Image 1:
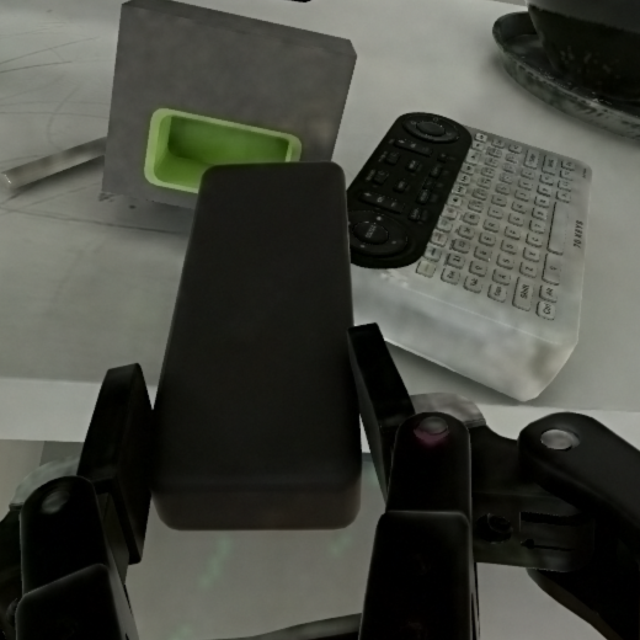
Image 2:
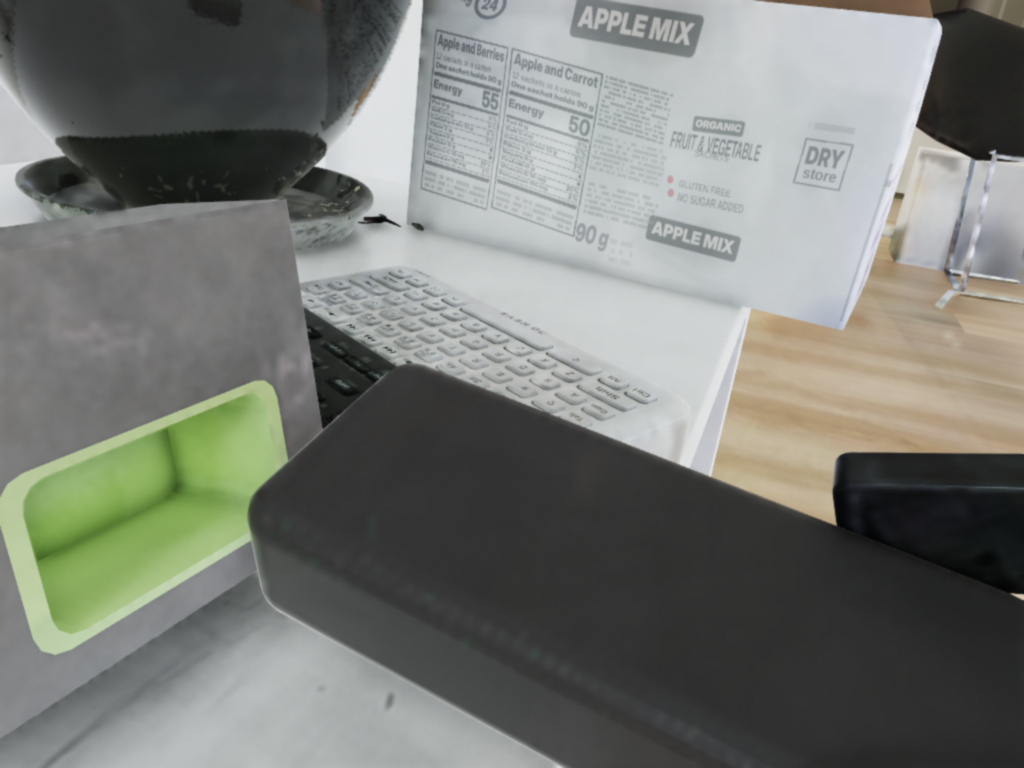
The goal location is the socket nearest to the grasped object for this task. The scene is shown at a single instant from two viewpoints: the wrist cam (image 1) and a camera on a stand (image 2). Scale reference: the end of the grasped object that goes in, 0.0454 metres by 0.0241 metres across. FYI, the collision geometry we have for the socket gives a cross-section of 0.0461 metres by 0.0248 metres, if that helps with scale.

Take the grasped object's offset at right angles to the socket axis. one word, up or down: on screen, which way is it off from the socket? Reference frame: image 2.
up
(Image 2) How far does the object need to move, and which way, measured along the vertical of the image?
10 mm toward the bottom
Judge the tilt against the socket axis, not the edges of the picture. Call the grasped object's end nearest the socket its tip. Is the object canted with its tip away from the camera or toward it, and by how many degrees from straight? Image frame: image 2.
Tip toward the camera, 11°
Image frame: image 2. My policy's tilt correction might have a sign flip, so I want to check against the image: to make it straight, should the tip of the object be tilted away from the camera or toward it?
The tip should be tilted away from the camera.
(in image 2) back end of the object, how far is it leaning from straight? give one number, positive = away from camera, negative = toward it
+11°
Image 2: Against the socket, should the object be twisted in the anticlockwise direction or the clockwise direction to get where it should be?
clockwise
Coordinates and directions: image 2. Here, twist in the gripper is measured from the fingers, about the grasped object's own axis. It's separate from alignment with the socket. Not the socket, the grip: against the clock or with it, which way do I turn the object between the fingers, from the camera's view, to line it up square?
against
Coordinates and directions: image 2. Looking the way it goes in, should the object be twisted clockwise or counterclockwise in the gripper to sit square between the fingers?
It should be twisted counterclockwise in the gripper.
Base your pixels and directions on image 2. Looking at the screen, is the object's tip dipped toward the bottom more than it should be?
No
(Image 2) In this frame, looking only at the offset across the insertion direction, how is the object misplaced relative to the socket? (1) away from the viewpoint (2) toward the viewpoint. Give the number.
1
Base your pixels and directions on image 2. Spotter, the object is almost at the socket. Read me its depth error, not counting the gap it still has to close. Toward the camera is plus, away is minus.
-16 mm
